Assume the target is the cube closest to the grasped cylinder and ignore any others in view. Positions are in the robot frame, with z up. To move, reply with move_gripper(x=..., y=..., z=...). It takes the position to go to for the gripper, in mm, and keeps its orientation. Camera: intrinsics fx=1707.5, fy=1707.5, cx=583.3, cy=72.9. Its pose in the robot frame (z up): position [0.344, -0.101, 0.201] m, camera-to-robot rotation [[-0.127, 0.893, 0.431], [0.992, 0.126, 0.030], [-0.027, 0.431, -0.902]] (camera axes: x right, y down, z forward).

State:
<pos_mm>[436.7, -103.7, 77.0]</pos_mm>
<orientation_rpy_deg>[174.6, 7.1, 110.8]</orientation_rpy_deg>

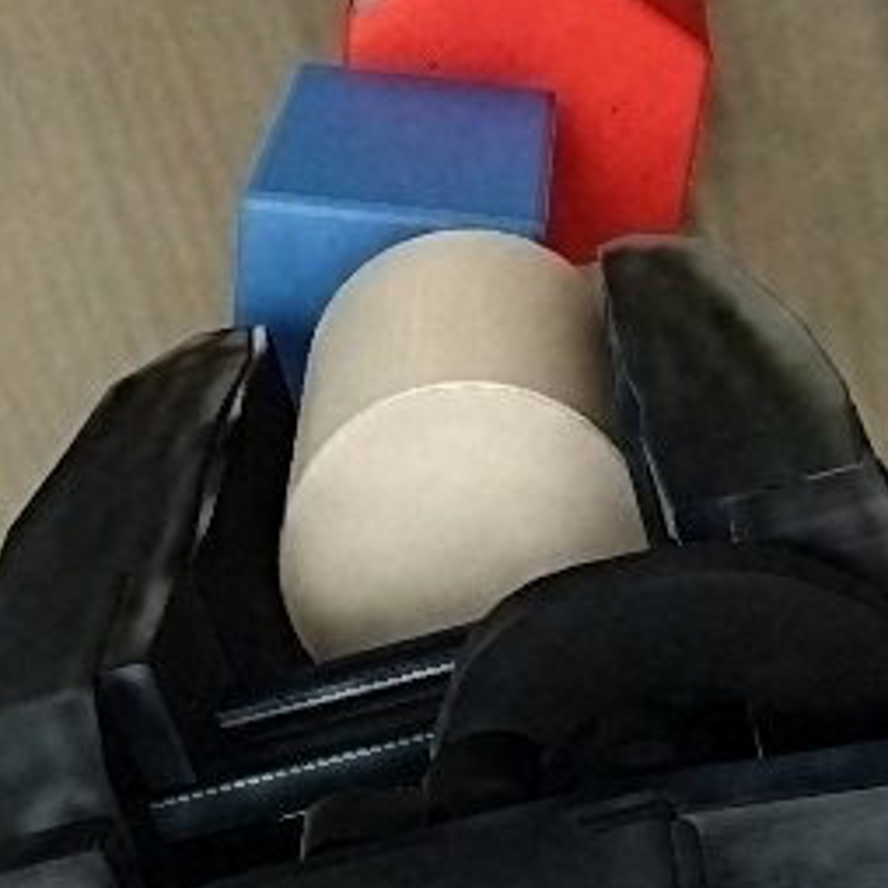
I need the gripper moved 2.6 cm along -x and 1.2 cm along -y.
move_gripper(x=410.7, y=-115.7, z=77.0)
